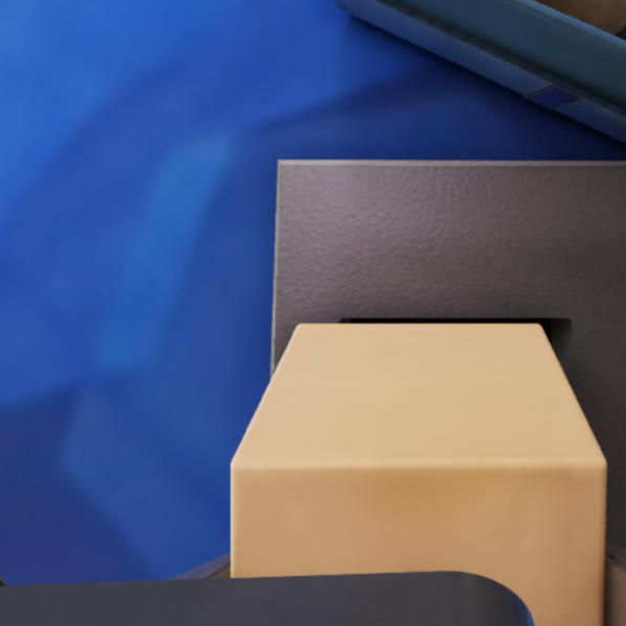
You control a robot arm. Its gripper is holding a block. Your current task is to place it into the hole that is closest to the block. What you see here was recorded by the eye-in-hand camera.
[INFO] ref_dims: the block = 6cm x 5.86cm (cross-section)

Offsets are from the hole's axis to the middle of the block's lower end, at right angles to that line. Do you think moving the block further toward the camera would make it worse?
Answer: Yes
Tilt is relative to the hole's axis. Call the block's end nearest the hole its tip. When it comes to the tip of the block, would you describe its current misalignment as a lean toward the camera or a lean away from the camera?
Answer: Toward
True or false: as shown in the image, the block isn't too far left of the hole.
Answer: False
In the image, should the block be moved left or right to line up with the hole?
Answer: Right
